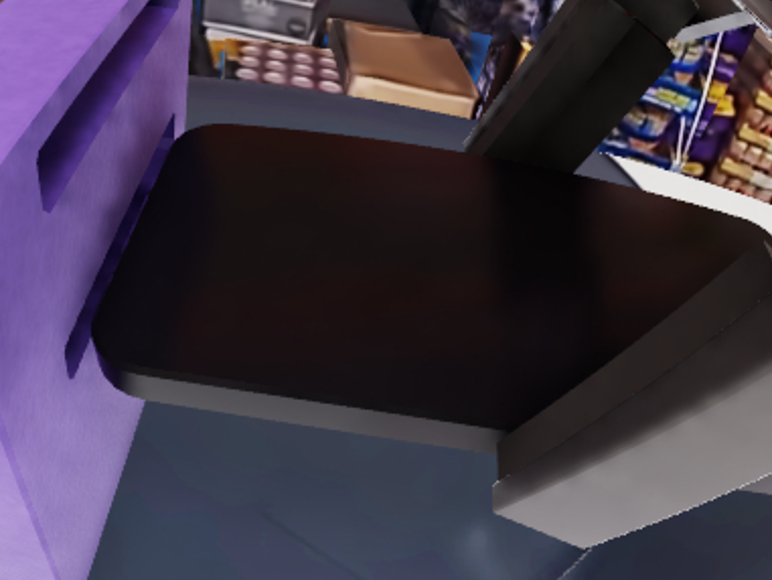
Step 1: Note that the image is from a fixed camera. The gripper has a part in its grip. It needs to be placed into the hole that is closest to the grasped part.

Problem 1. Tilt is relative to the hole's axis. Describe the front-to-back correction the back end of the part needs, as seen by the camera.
Leaning away from the camera

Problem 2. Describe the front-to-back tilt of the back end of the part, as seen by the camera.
Leaning toward the camera

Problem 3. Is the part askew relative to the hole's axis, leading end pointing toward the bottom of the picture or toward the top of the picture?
Down

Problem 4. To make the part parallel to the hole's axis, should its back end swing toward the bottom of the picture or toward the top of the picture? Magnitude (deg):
Down, 5°

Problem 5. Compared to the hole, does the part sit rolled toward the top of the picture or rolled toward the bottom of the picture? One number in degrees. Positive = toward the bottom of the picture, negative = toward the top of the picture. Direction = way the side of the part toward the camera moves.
0

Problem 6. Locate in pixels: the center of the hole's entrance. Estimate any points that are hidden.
(129, 225)

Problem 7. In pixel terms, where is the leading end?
(138, 231)

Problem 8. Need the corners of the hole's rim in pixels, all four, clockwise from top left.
(175, 108), (173, 146), (69, 387), (63, 349)

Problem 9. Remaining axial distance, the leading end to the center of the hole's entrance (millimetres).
3 mm

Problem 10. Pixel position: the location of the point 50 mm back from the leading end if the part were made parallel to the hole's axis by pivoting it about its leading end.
(376, 282)

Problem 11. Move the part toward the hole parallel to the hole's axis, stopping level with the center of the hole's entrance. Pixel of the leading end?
(125, 229)

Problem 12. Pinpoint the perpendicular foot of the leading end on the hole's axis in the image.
(142, 227)

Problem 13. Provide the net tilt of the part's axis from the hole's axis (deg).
7°
